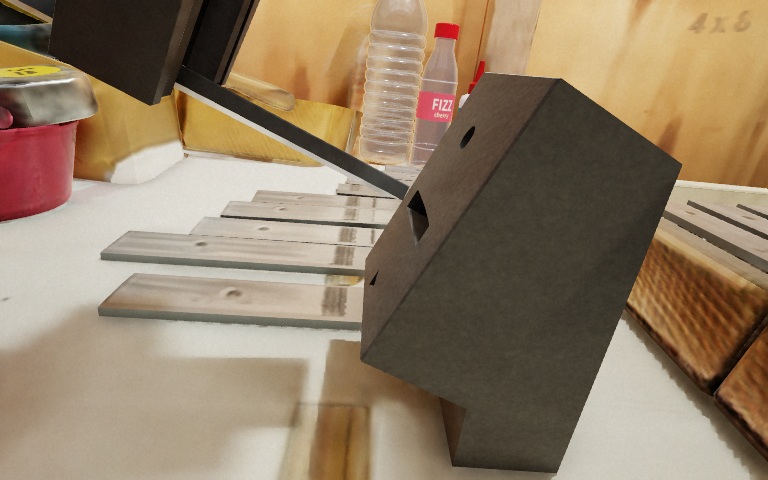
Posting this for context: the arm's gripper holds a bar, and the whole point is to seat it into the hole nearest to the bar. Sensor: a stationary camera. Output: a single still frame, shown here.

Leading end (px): (395, 190)
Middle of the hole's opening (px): (417, 214)
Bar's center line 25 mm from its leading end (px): (327, 155)
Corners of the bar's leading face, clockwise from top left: (388, 183), (410, 184), (402, 200), (382, 195)
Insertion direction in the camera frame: [0.86, 0.46, 0.22]
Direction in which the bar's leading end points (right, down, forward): [0.87, 0.43, 0.23]
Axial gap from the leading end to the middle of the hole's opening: 9.6 mm
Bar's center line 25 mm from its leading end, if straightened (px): (328, 152)
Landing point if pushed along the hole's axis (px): (419, 204)
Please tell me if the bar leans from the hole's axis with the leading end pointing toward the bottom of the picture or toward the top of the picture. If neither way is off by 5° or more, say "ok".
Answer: ok
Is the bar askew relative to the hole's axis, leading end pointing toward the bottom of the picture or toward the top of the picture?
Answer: Up
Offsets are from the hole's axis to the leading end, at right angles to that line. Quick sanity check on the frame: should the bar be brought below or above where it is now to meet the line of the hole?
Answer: Below
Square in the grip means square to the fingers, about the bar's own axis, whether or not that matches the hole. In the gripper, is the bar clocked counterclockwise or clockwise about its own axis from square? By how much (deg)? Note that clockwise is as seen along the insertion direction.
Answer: 18° counterclockwise
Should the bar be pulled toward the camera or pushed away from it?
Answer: pulled
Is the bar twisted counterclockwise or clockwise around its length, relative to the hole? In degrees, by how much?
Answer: 17° counterclockwise
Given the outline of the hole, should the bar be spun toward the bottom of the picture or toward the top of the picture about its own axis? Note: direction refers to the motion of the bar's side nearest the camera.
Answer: Down
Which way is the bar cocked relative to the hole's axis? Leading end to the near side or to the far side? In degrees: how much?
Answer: 1° to the far side
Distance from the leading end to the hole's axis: 4.9 mm
